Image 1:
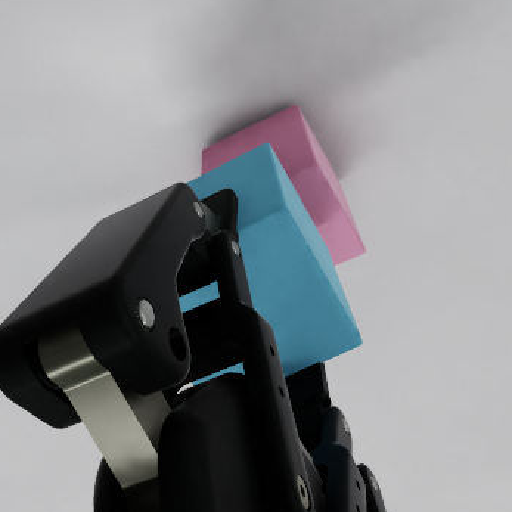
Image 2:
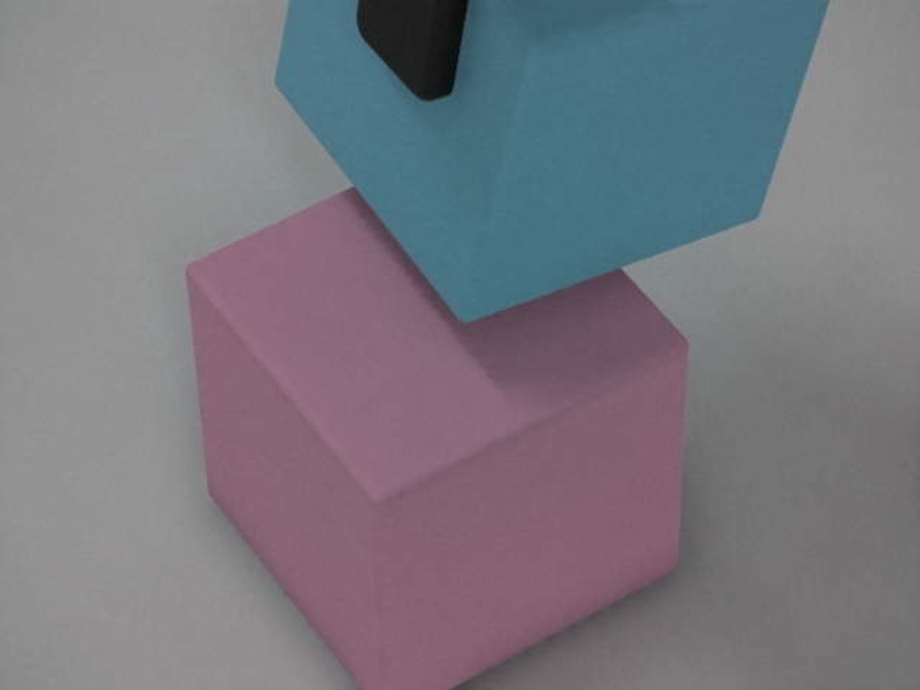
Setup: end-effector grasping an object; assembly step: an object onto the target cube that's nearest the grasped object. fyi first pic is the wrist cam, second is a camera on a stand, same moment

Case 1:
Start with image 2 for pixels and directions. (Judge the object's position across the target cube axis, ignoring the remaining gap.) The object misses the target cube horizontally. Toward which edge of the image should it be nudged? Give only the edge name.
left

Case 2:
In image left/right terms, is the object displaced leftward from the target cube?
No

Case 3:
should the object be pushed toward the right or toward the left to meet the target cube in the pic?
toward the left

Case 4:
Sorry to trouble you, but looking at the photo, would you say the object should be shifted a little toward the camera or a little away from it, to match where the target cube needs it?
toward

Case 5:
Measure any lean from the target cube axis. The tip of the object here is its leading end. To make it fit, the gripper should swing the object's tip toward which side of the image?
Right

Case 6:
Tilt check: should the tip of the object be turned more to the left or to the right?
right
